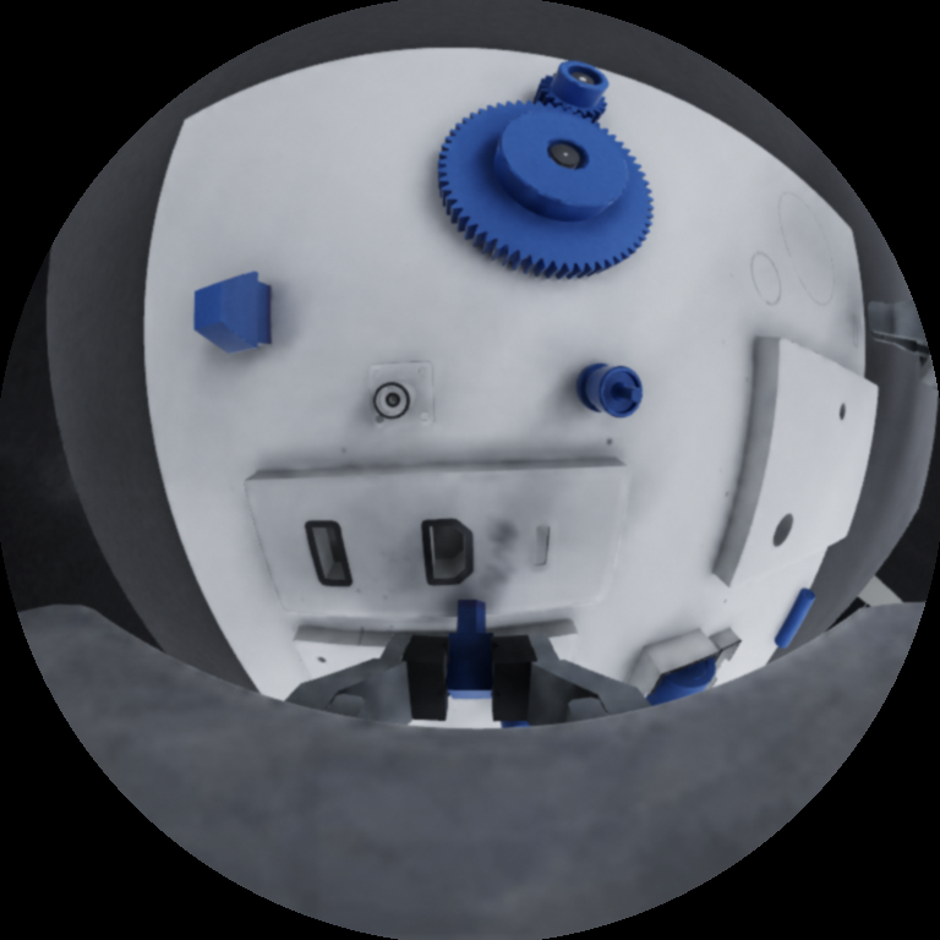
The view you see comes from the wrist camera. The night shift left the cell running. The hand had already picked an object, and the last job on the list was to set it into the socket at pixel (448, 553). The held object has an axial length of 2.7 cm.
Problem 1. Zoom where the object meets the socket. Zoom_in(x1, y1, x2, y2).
zoom_in(290, 450, 590, 750)
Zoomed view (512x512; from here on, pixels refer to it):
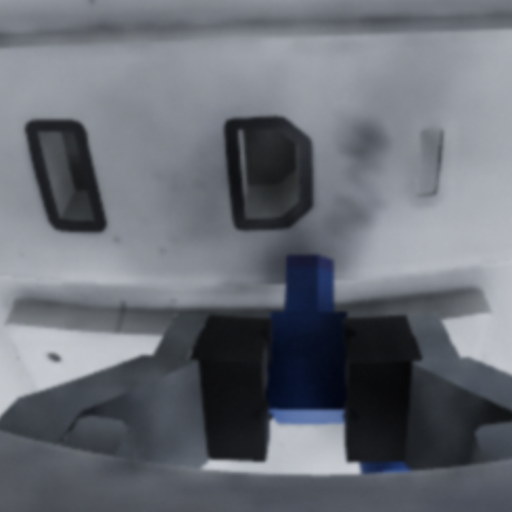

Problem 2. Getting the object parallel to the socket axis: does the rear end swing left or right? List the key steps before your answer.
Leading end at x=311, y=273
20 mm back along its center line: x=310, y=378
If it were straight, that would be at x=321, y=356
The difference has a component of 11.5 px left
At about 6.26 px/mm, that's 11.5 / 6.26 = 1.8 mm
Its rear end leans asin(1.8 / 20) = 5° that way, so its leading end points right
Final answer: Right

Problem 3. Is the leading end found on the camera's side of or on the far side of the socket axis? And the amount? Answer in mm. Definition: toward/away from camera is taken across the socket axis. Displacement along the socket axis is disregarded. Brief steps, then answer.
Leading end at x=311, y=273, socket at x=270, y=176
Gap along the axis ≈ 4.2 mm
Pushed straight in, it lands at x=309, y=258
Its miss has a component of 84.5 px away from the camera
Scale that way ≈ 4.4 px/mm
Offset = 84.5 / 4.4 = 19.2 mm
Final answer: Far side, 19.2 mm

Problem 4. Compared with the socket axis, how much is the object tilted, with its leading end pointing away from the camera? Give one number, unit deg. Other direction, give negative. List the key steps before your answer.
If it were straight, the object would be seen about 43° from end-on
It's seen about 69° from end-on
Its rear end leans 69 - 43 = 26° away from the camera, so its leading end points towards the camera
Final answer: -26

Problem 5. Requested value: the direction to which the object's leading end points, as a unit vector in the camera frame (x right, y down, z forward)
[0.01, -0.69, 0.72]
